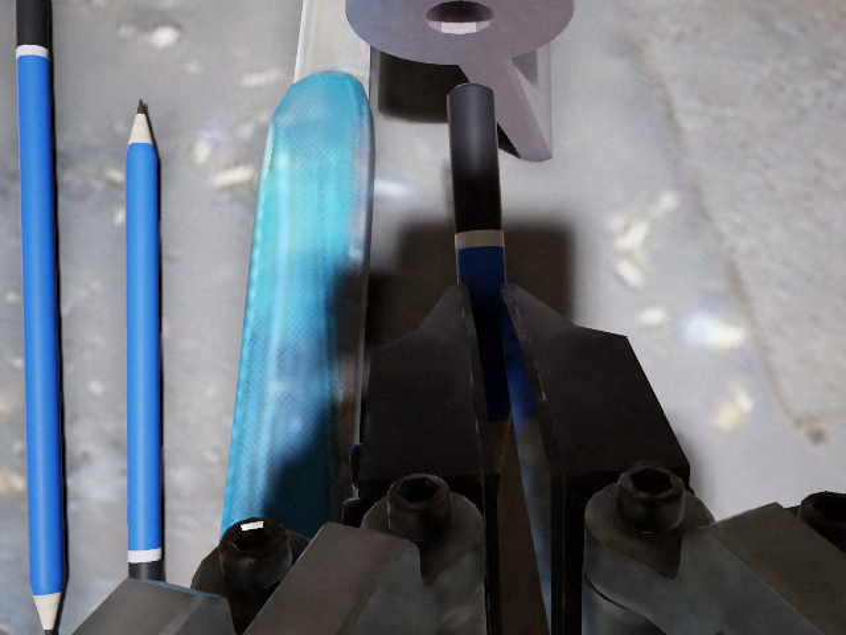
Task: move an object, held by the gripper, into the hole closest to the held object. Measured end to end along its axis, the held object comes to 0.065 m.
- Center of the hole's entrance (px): (459, 17)
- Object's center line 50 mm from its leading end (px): (489, 404)
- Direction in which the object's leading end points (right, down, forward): [-0.06, -1.00, 0.05]
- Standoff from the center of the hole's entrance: 10 mm
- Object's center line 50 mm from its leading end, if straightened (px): (471, 404)
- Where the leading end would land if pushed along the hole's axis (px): (469, 22)
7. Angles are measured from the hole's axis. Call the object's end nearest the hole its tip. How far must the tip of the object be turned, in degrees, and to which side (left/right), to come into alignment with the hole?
3 degrees, right
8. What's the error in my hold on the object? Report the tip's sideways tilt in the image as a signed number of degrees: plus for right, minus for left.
-3°
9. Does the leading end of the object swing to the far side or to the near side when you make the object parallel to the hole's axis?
Far side
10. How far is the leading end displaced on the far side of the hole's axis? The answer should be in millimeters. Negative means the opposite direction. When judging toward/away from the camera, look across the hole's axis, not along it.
2
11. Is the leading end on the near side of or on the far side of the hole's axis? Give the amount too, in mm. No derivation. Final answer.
Far side, 2 mm
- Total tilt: 5°
